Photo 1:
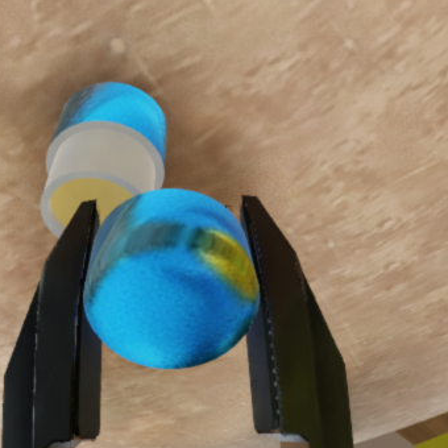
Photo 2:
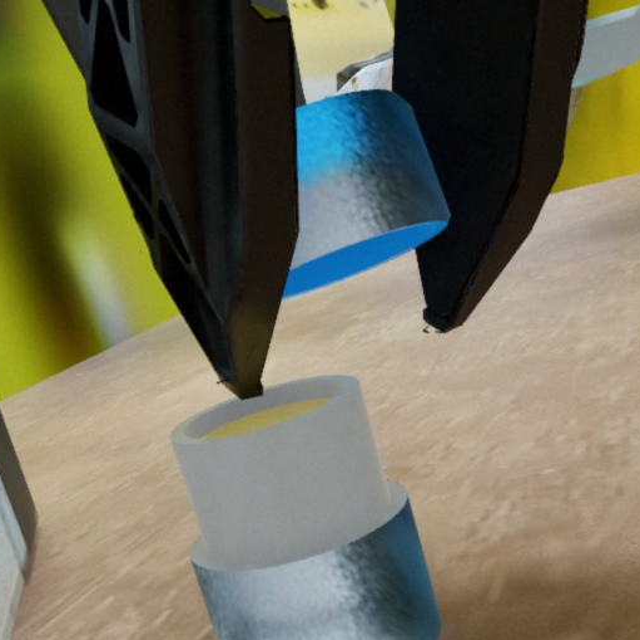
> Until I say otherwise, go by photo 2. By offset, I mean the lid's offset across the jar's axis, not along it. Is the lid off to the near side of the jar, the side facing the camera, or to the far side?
far

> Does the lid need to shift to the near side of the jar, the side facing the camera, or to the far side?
near

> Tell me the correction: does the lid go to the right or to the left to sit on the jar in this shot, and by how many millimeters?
To the left, 15.6 millimeters

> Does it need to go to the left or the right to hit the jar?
left

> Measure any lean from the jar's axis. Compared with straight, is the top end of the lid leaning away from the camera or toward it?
Away

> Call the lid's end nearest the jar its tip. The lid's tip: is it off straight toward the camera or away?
Toward, by 15°.

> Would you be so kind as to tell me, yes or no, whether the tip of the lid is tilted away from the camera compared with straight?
No

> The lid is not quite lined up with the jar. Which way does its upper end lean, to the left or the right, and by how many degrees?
To the left, 4°

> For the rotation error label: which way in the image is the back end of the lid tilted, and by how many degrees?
Left, 4°
